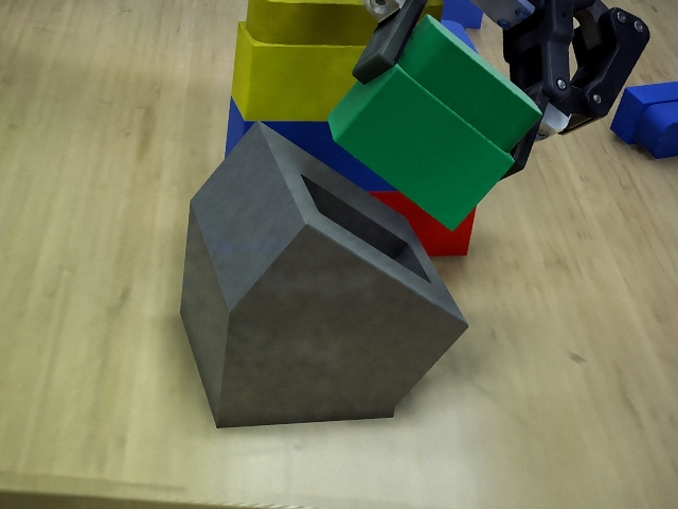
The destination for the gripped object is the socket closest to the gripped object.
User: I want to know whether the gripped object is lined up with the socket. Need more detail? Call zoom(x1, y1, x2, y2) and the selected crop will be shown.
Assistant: zoom(130, 0, 510, 380)
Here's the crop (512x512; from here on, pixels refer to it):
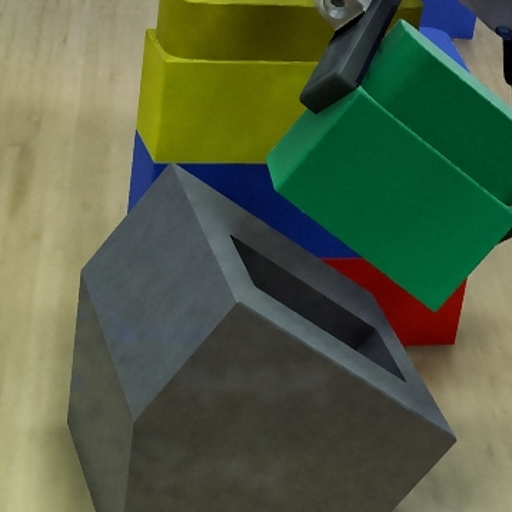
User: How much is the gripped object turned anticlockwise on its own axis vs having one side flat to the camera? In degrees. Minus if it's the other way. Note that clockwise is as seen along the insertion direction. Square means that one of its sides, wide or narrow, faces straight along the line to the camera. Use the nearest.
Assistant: 19
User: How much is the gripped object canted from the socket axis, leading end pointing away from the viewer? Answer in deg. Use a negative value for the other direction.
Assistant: -1
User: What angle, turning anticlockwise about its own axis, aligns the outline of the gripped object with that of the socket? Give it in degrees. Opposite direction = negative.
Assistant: 13
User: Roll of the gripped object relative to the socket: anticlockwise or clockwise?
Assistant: clockwise
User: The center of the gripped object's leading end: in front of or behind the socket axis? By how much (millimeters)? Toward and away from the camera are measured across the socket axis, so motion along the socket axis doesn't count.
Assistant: in front, 14.3 mm
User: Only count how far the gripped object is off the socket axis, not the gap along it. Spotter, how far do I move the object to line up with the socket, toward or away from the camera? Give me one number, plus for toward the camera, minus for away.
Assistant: -14.3 mm
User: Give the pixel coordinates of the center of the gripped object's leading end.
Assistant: (349, 234)
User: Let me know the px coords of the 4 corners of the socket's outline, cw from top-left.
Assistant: (228, 233), (376, 329), (407, 383), (254, 286)
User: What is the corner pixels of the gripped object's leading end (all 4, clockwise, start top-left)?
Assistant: (264, 156), (419, 275), (435, 313), (274, 190)
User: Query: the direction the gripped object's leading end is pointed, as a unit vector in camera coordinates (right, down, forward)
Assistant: [-0.64, 0.73, 0.25]
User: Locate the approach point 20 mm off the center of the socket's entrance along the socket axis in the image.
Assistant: (360, 261)
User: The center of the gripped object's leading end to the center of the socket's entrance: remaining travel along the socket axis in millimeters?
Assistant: 27.0 mm
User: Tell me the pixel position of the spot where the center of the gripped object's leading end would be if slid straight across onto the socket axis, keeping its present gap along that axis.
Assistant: (375, 244)
